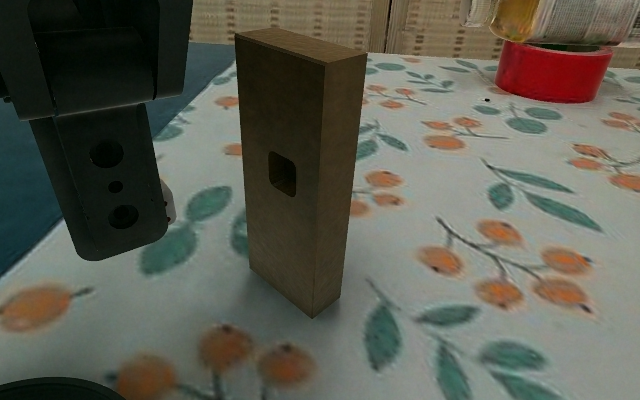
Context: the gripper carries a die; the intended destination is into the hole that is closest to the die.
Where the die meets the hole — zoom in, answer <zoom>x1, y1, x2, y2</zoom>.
<zoom>110, 60, 300, 250</zoom>
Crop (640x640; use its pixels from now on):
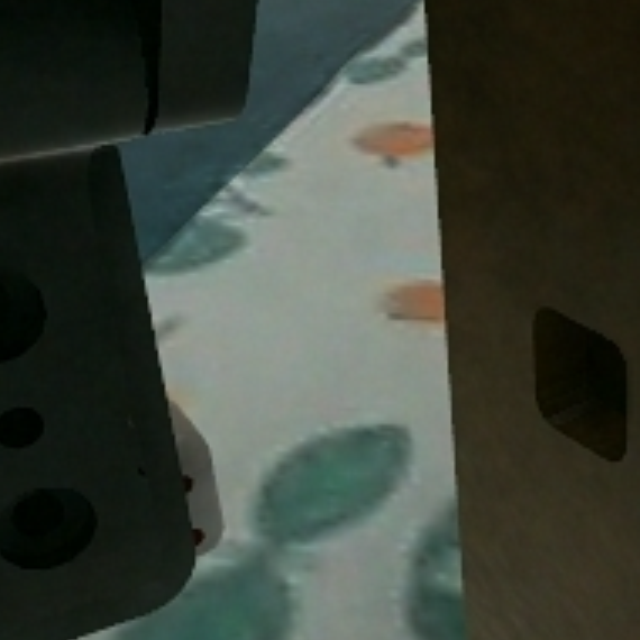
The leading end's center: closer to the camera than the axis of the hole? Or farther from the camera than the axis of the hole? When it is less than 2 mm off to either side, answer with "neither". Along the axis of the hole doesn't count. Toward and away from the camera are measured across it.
farther
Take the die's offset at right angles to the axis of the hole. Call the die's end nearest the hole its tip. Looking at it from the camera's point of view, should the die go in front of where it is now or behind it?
front
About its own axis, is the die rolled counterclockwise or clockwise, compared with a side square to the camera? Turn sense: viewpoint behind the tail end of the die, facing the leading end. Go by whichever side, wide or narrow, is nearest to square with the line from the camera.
clockwise
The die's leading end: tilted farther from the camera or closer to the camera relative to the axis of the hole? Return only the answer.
closer
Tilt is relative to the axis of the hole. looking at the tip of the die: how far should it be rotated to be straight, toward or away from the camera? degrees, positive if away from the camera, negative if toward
+8°
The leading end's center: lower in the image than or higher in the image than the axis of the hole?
higher
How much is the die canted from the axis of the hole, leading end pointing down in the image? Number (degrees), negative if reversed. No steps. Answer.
6
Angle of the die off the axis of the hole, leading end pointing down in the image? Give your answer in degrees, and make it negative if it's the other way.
6
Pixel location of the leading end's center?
[203, 465]
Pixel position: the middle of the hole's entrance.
[579, 385]
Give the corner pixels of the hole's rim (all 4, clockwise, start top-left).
[532, 297], [628, 349], [626, 472], [535, 416]
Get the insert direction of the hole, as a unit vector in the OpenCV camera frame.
[0.69, -0.38, 0.61]
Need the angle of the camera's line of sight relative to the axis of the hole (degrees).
55°
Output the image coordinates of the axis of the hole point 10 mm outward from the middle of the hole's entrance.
[502, 419]
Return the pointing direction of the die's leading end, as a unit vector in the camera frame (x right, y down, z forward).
[0.80, -0.30, 0.51]
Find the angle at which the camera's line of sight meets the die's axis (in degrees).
78°
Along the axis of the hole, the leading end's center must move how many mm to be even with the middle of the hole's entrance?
36.9 mm
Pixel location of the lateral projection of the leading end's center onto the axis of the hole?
[254, 531]
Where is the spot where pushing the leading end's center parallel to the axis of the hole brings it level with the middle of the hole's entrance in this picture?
[530, 333]
